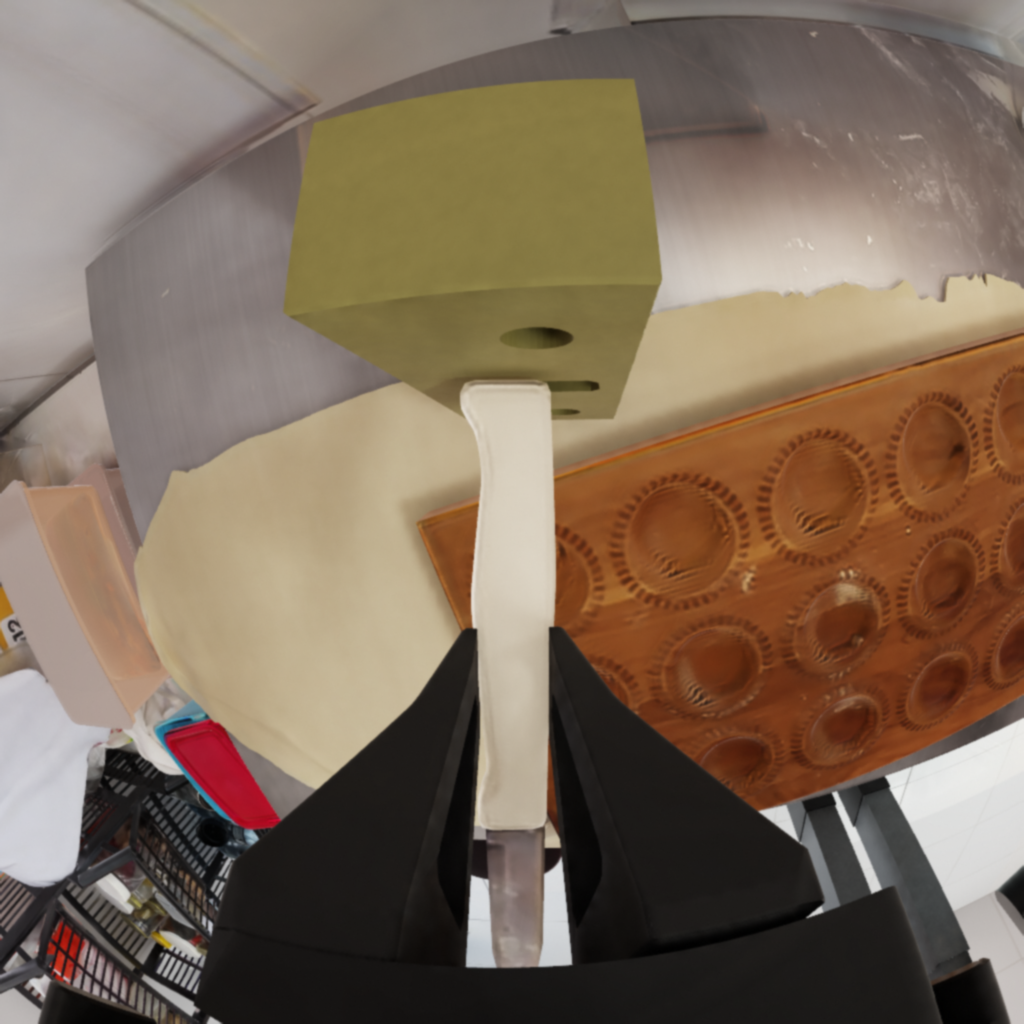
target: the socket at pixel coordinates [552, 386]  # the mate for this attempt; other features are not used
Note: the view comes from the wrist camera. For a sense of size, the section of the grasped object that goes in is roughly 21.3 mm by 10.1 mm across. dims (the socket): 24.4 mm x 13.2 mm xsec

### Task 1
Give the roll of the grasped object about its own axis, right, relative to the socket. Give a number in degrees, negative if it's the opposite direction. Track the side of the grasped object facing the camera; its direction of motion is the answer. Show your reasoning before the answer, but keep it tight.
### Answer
Across its leading end, its midline runs from (464, 384) to (548, 384)
Matched to the socket, that would run from (465, 386) to (548, 381)
So it's rolled about 10° right
Answer: 10
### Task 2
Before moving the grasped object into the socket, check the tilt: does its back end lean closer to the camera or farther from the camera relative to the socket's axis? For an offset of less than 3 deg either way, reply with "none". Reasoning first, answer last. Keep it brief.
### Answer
If it were straight, the grasped object would be seen about 78° from end-on
It's seen about 70° from end-on
Its back end leans 78 - 70 = 8° closer to the camera, so its leading end points farther from the camera
Answer: Closer
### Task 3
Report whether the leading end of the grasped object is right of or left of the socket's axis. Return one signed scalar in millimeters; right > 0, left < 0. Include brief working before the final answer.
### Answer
Leading end at (506, 383), socket at (552, 386)
Gap along the axis ≈ 1.8 mm
Pushed straight in, it lands at (506, 376)
Its miss has a component of 46.0 px left
Scale that way ≈ 4.06 px/mm
Offset = 46.0 / 4.06 = 11.3 mm
Answer: -11.3
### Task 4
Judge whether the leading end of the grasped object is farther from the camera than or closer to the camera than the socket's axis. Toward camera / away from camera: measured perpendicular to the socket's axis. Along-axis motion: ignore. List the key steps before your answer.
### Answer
Leading end at (506, 383), socket at (552, 386)
Gap along the axis ≈ 1.8 mm
Pushed straight in, it lands at (506, 376)
Its miss has a component of 10.5 px closer to the camera
Scale that way ≈ 0.88 px/mm
Offset = 10.5 / 0.88 = 11.9 mm
Answer: Closer
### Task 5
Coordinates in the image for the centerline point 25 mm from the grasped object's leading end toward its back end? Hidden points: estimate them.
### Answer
(506, 489)
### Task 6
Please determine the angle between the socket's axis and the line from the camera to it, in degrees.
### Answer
78
